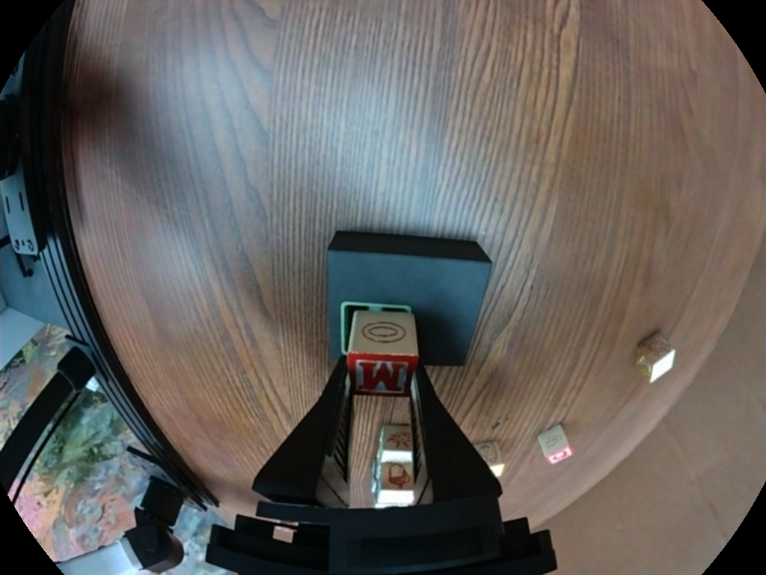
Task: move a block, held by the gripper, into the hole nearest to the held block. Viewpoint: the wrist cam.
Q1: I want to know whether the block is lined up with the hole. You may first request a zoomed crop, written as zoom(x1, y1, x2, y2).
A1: zoom(330, 270, 470, 410)
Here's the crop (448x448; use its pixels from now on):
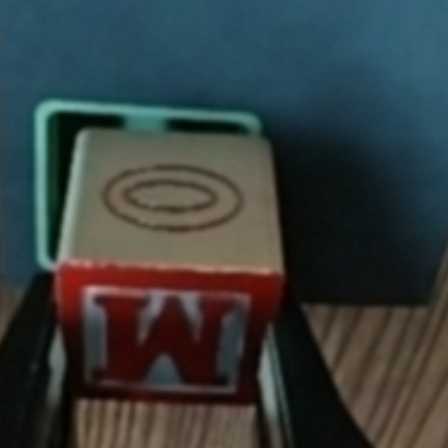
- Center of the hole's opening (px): (143, 197)

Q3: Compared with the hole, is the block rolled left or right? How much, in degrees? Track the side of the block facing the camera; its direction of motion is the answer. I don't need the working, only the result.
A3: Left, 1°
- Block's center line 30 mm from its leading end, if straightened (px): (168, 334)
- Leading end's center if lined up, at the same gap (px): (142, 202)

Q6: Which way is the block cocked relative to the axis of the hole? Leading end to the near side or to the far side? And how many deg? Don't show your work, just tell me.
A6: Near side, 4°
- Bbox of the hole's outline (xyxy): [45, 108, 252, 274]
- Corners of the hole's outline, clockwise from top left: (45, 108), (252, 122), (230, 274), (46, 263)

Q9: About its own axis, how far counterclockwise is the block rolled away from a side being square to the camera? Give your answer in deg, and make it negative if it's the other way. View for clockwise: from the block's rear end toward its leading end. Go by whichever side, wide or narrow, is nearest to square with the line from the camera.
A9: -1
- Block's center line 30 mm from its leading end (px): (166, 343)

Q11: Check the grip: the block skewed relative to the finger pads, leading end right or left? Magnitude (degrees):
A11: Right, 1°
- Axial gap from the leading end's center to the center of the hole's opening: 1.2 mm
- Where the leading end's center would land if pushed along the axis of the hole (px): (170, 197)
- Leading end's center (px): (170, 202)
